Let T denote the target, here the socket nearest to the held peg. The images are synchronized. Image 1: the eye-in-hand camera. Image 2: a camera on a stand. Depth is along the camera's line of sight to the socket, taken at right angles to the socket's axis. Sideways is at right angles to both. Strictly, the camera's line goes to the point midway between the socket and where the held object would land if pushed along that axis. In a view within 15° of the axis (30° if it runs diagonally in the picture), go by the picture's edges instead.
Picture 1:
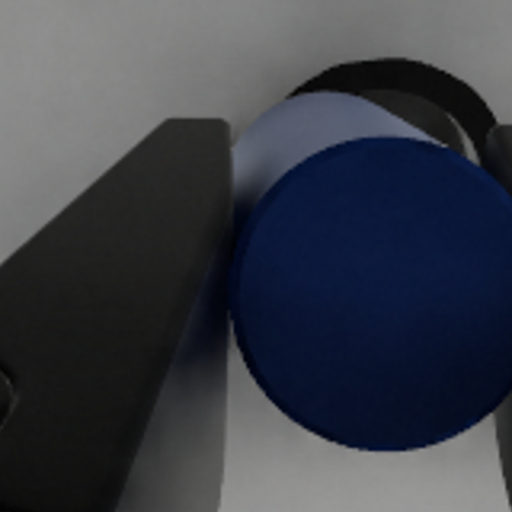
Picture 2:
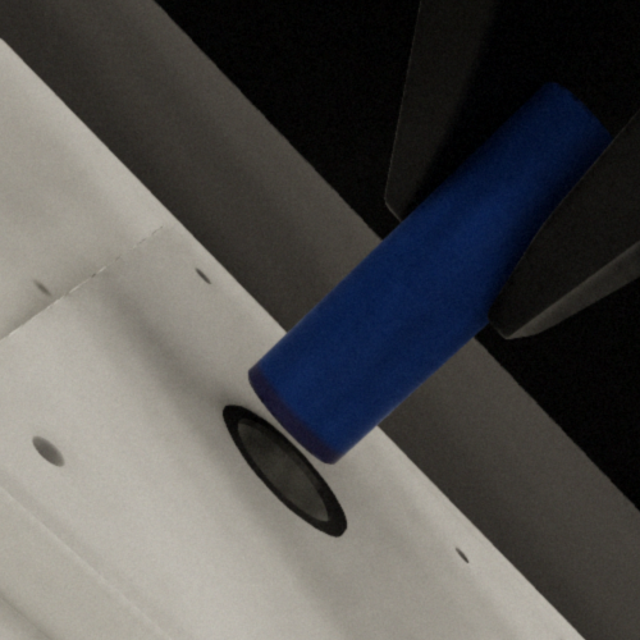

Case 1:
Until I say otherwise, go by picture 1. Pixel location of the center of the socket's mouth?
(380, 194)
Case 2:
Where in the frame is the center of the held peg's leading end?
(325, 193)
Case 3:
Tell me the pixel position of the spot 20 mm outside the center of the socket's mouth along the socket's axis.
(414, 245)
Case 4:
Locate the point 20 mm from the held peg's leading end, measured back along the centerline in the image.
(344, 222)
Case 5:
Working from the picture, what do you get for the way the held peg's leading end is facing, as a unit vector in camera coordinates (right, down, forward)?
[-0.01, 0.01, 1.00]
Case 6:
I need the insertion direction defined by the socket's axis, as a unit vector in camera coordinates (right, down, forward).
[-0.03, -0.07, 1.00]
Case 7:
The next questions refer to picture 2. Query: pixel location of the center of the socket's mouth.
(286, 469)
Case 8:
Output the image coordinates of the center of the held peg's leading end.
(289, 419)
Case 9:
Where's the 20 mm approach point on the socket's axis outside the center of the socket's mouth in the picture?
(401, 363)
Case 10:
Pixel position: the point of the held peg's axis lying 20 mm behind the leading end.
(405, 310)
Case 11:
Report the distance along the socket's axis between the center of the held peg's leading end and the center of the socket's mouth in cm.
0.42 cm
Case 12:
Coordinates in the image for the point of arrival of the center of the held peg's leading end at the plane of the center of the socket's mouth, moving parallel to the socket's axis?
(266, 441)
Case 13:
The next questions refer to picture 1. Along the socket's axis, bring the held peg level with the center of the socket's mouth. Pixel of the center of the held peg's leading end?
(320, 184)
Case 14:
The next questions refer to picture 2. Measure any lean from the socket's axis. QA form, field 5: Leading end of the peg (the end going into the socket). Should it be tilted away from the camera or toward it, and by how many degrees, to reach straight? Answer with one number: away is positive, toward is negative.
5°
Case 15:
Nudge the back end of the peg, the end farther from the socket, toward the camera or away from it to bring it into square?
Toward the camera
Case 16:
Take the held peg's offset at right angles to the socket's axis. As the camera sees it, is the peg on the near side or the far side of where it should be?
the far side
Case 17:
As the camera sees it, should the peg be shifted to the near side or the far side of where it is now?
the near side
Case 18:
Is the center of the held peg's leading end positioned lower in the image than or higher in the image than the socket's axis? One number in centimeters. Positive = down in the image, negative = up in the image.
-0.44
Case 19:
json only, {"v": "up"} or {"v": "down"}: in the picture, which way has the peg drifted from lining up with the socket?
{"v": "up"}
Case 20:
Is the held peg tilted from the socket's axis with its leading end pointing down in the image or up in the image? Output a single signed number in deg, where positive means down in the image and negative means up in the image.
0
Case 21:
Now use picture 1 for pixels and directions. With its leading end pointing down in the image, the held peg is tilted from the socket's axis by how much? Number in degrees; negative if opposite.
5
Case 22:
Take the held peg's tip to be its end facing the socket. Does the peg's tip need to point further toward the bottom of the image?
No
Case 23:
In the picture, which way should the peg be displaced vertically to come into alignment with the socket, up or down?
Down
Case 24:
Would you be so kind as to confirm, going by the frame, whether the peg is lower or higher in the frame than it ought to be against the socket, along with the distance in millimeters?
Higher, 0.8 mm
